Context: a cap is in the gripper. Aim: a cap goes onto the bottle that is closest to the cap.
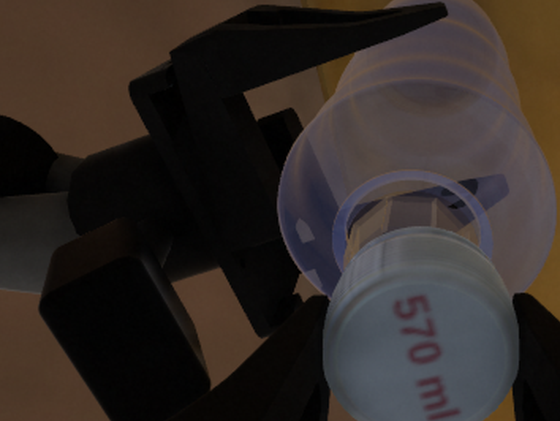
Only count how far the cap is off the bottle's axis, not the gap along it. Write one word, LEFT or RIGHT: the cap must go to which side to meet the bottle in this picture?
LEFT
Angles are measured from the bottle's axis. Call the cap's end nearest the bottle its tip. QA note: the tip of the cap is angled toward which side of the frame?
Left
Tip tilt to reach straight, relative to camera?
5° toward the camera.
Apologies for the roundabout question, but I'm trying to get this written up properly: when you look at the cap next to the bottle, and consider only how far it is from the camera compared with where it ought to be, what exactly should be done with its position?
Move it farther from the camera
